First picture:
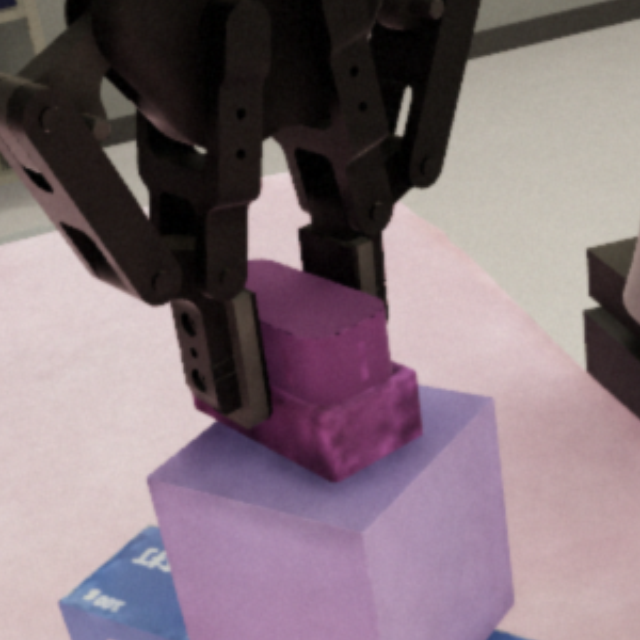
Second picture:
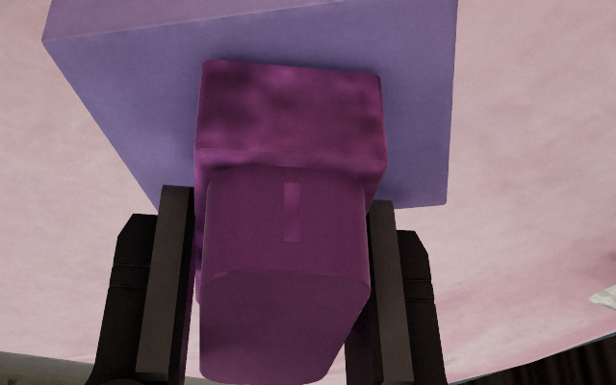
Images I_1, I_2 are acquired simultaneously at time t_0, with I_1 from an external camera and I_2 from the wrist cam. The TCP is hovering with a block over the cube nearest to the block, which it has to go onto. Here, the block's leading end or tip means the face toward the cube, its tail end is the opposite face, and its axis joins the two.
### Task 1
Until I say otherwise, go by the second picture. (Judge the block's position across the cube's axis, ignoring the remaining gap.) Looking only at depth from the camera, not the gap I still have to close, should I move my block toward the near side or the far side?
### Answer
Toward the near side.
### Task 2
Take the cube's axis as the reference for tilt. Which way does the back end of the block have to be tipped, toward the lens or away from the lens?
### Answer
Away from the lens
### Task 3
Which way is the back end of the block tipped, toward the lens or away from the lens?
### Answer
Toward the lens
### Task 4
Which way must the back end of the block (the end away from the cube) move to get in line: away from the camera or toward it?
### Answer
Away from the camera
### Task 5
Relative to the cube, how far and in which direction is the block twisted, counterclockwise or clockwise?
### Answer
It's twisted 17° clockwise.
